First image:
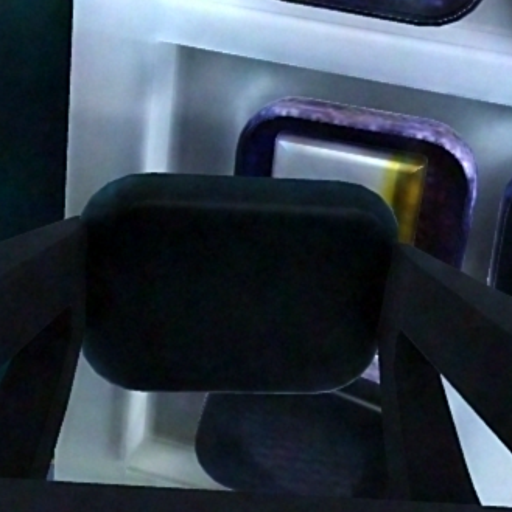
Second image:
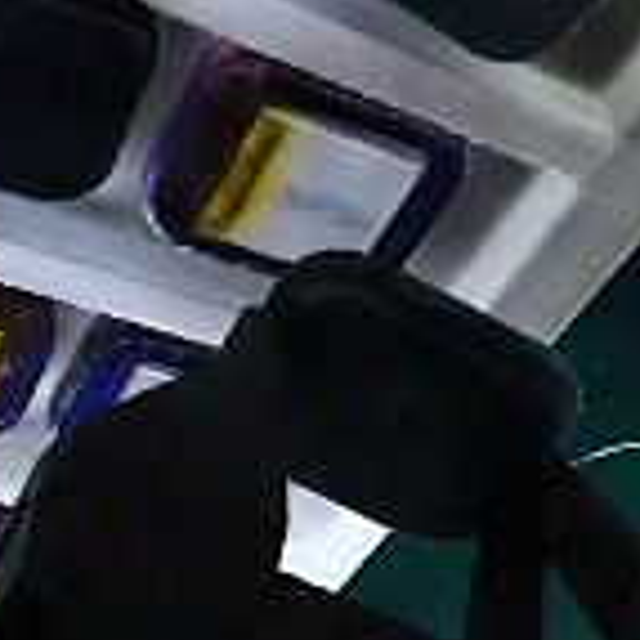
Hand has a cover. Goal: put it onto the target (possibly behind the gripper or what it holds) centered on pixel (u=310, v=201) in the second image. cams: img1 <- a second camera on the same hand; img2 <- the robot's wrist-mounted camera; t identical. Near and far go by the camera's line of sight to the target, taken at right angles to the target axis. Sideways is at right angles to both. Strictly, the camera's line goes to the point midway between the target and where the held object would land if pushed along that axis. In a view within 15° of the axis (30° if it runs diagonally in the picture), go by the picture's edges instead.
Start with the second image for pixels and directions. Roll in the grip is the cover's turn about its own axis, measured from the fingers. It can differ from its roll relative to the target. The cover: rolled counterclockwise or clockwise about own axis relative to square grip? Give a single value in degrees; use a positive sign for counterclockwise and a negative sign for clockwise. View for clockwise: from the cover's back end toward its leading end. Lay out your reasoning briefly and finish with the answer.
Across its leading end, its midline runs from (246, 331) to (533, 474)
Square in the fingers, that would run from (247, 330) to (532, 475)
So it's rolled about 1° counterclockwise
=> 1

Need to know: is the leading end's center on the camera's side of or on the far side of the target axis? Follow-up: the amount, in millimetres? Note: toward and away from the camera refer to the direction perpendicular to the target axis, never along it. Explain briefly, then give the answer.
The second image: leading end at (393, 404), target at (310, 201)
The first image: leading end at (237, 287), target at (340, 213)
Let g be the gap along the axis, d the offset away from the second image's camera, and s the offset to the right in the second image
s ≈ 6.4 mm
In the second image it looks 30.0 mm out along the axis: 0.63 g + 0.78 d - 0.02 s = 30.0
In the first image it looks 16.0 mm out along the axis: 0.43 g - 0.59 d + 0.68 s = 16.0
Solving: g = 38.0 mm, d = 7.9 mm
=> far side, 7.9 mm

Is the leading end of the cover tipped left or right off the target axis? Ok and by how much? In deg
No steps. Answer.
right, 10 deg

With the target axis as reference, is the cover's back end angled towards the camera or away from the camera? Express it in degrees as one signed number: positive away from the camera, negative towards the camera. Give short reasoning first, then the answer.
If it were straight, the cover would be seen about 49° from end-on
It's seen about 33° from end-on
Its back end leans 49 - 33 = 16° towards the camera, so its leading end points away from the camera
=> -16

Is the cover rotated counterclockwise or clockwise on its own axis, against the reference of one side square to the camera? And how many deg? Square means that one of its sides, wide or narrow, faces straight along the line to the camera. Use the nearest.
clockwise, 24 deg
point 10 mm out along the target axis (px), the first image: (331, 235)
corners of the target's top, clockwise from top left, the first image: (274, 134), (428, 163), (405, 290), (260, 260)
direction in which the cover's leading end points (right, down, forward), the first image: [-0.10, -0.42, 0.90]
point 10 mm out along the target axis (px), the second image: (317, 242)
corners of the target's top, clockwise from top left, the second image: (263, 104), (432, 166), (350, 285), (191, 235)
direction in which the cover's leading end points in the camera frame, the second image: [0.13, -0.54, 0.83]
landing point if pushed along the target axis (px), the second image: (356, 230)
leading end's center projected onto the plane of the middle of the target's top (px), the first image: (292, 192)
